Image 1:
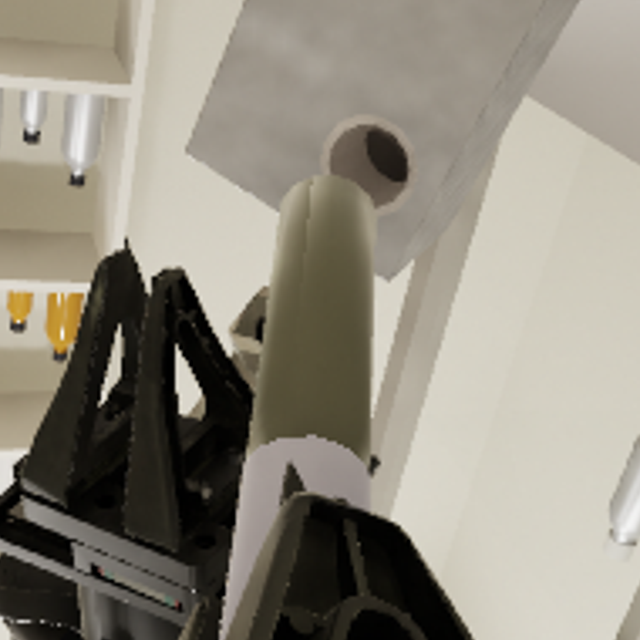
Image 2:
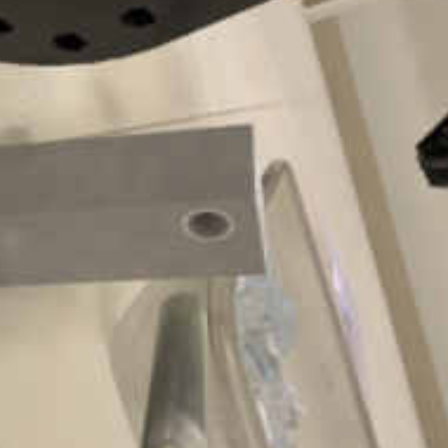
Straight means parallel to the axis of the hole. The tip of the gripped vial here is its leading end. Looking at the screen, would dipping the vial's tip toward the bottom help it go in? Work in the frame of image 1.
Yes
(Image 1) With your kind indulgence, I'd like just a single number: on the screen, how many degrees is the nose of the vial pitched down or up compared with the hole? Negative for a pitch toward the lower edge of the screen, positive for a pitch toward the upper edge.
+15°
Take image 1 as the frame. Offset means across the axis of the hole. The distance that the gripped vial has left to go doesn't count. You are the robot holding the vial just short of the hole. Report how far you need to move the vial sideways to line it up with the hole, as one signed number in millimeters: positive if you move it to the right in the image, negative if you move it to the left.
-7.4 mm
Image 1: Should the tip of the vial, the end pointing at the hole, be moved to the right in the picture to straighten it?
Yes
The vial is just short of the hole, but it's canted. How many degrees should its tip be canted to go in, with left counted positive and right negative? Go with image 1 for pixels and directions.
-21°
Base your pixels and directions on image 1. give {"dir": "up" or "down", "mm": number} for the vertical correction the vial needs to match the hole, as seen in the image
{"dir": "down", "mm": 2.8}
